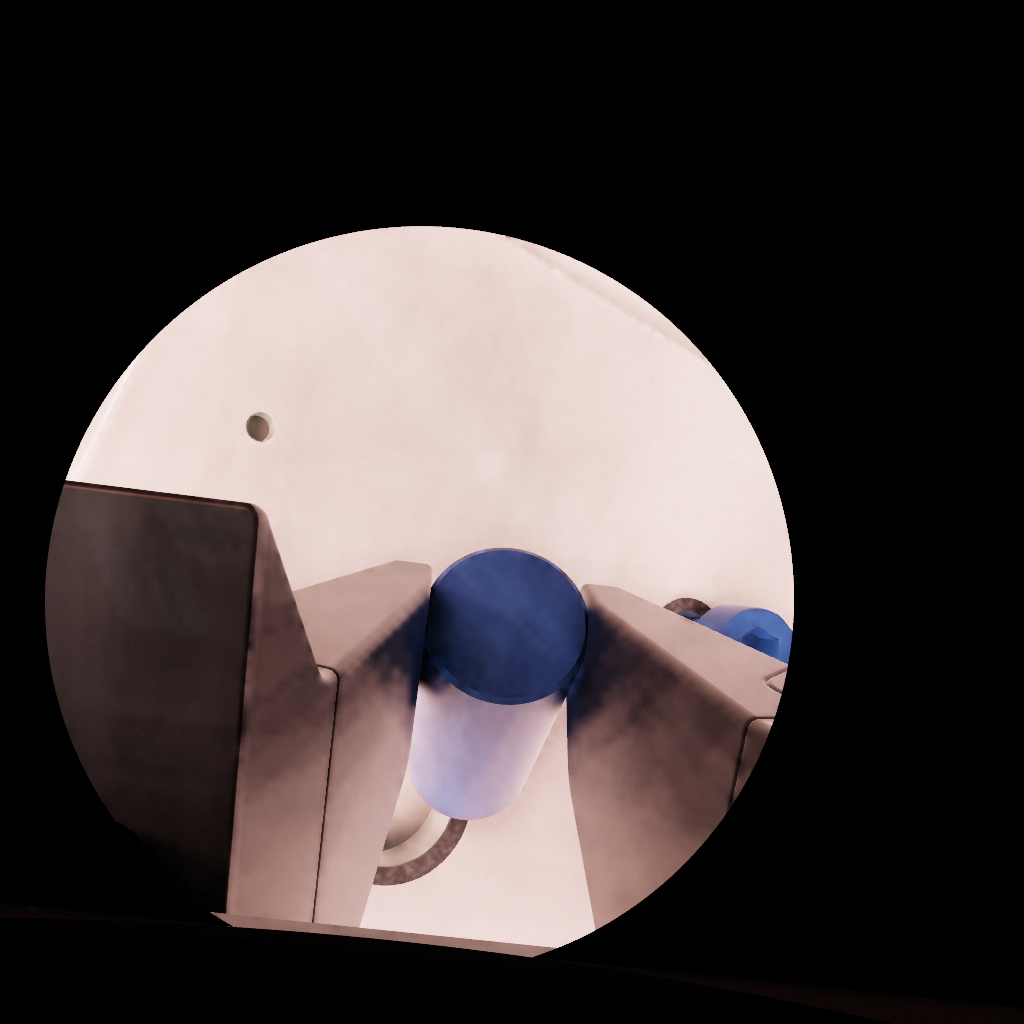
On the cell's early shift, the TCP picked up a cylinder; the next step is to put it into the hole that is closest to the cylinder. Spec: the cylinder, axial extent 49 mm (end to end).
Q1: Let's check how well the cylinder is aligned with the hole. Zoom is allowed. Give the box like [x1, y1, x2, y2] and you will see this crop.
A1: [170, 444, 750, 1024]
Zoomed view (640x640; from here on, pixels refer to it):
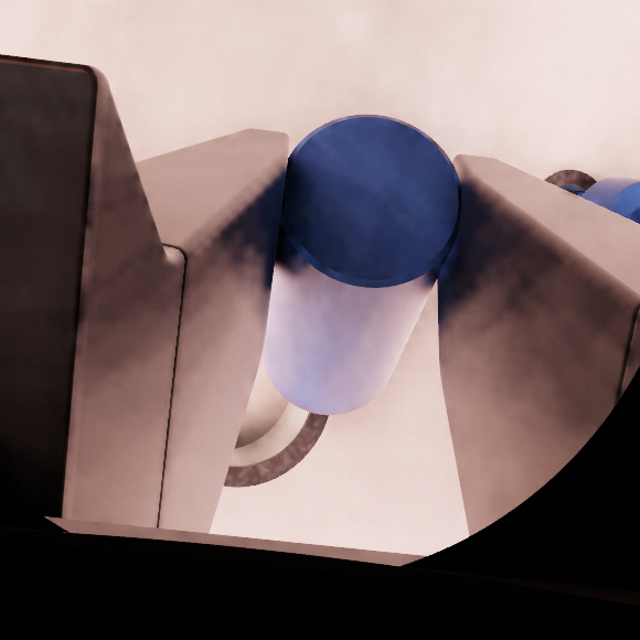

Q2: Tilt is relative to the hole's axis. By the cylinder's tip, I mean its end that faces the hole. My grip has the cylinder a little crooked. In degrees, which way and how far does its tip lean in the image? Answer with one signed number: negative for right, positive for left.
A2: -14°

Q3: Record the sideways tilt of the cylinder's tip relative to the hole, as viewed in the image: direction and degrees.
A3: Right, 14°

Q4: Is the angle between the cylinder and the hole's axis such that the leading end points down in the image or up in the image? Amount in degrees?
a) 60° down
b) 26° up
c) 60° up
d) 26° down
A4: d

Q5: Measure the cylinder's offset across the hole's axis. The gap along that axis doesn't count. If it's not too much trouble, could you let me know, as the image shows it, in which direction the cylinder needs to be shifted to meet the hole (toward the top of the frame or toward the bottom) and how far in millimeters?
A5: Toward the bottom of the frame, 6 mm

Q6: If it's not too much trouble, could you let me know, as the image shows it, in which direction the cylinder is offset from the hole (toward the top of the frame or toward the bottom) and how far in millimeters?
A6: Toward the top of the frame, 6 mm

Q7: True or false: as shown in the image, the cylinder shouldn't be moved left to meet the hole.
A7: False

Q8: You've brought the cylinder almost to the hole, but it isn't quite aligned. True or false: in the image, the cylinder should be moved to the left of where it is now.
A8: True
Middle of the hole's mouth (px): x=247, y=395
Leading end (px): x=329, y=348
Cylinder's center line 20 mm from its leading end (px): x=343, y=298
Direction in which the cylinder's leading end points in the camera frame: [-0.11, 0.45, 0.89]
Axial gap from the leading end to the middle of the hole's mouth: 7 mm
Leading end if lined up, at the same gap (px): x=264, y=408
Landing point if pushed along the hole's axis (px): x=310, y=338
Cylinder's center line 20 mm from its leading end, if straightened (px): x=395, y=384
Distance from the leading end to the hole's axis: 10 mm
